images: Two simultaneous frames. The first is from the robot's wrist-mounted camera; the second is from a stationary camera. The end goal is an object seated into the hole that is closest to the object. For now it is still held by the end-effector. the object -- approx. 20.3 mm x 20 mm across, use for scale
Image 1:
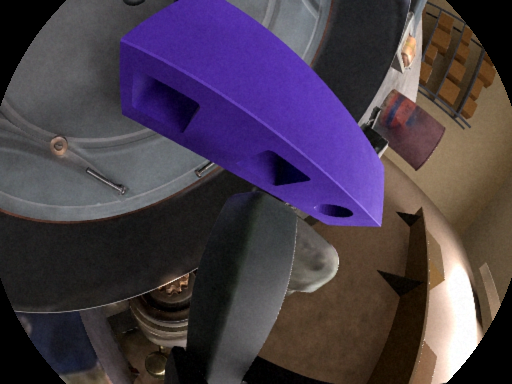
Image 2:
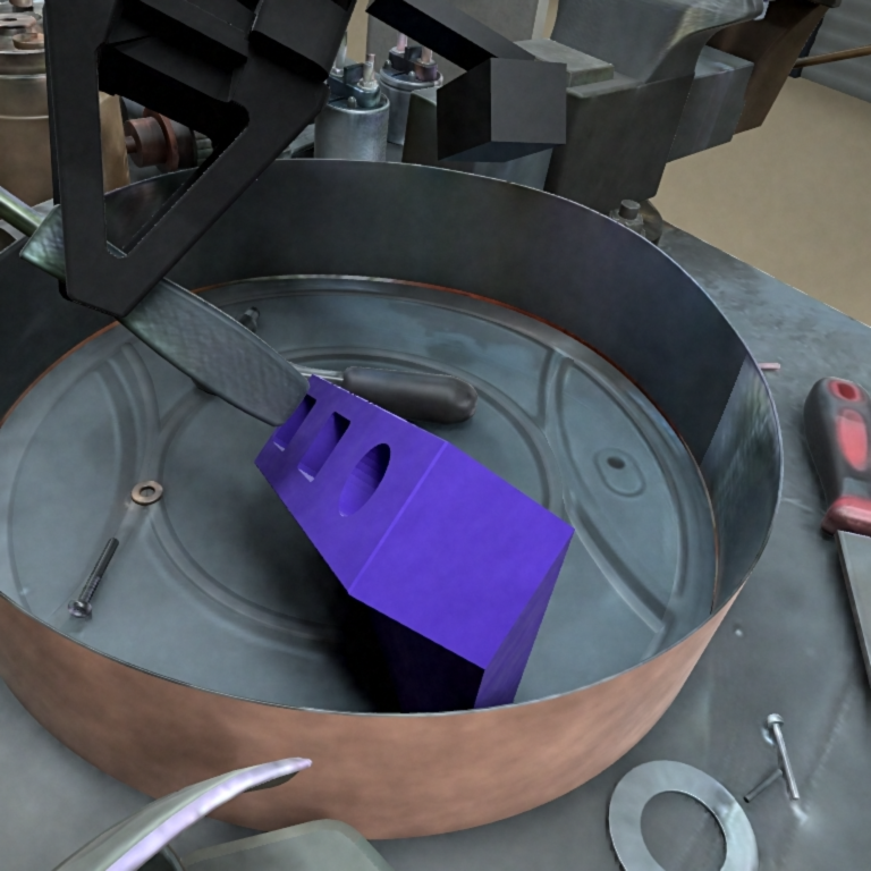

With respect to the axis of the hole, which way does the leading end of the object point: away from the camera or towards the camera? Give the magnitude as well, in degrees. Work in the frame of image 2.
0 degrees
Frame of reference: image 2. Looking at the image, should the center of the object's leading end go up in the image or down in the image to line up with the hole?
Down
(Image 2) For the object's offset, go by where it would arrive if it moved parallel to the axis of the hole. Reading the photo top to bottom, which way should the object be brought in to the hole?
Toward the bottom
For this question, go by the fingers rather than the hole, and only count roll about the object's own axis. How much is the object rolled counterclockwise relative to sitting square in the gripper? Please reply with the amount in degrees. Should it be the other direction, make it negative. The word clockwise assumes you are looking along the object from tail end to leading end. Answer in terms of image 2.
-3
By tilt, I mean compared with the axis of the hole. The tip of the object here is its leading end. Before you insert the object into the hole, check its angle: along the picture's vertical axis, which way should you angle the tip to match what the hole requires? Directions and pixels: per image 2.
Up
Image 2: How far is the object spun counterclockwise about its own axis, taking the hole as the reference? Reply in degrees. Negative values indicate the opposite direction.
-3
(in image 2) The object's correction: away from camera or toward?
Toward the camera.
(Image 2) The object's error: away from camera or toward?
Away from the camera.
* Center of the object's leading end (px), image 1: [264, 199]
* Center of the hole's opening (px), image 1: [272, 171]
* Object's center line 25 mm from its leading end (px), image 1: [241, 278]
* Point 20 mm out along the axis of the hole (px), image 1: [257, 223]
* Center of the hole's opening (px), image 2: [323, 445]
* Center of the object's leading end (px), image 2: [294, 404]
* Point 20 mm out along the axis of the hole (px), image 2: [267, 410]
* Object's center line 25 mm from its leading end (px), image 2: [224, 356]
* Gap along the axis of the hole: 13.1 mm
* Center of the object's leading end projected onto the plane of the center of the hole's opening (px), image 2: [330, 427]
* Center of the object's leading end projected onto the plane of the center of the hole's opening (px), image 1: [274, 162]
